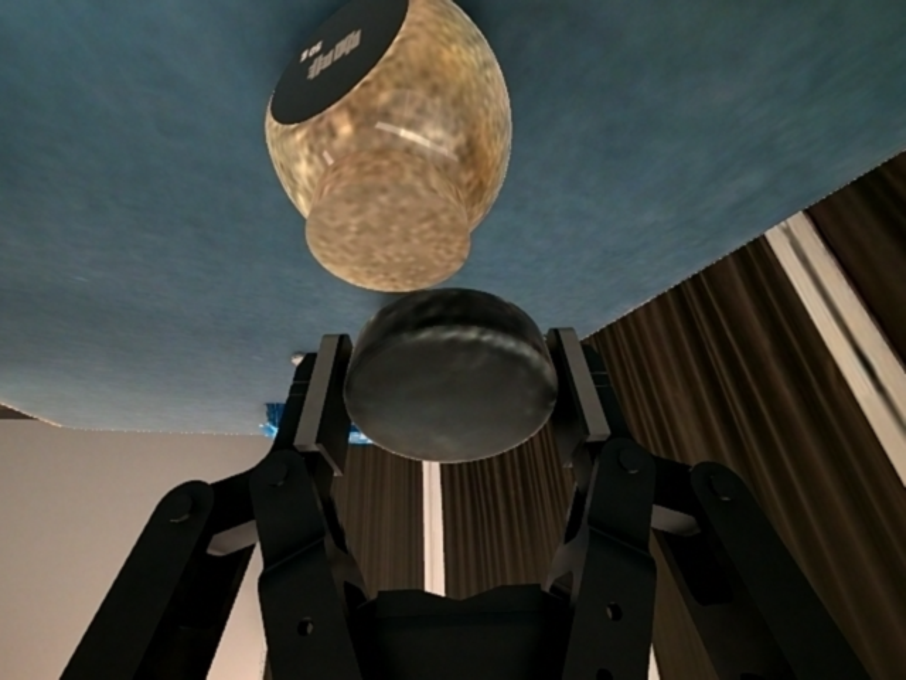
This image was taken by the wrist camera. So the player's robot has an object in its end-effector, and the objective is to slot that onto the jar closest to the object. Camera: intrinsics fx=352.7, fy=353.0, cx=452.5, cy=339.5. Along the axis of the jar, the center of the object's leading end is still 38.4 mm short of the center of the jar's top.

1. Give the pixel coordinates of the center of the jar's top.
(391, 247)

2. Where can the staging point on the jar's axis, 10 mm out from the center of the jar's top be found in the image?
(390, 271)

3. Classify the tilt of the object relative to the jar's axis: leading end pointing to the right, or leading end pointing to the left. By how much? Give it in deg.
right, 2 deg

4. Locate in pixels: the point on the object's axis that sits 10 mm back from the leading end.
(451, 391)

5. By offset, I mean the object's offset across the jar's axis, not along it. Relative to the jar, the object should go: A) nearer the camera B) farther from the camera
A

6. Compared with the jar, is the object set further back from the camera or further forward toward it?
Further back

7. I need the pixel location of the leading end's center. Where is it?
(450, 369)

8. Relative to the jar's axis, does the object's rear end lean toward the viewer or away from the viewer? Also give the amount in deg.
toward, 24 deg

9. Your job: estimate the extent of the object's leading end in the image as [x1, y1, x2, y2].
[352, 287, 546, 426]

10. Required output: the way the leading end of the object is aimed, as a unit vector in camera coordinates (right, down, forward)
[-0.04, -0.65, 0.76]
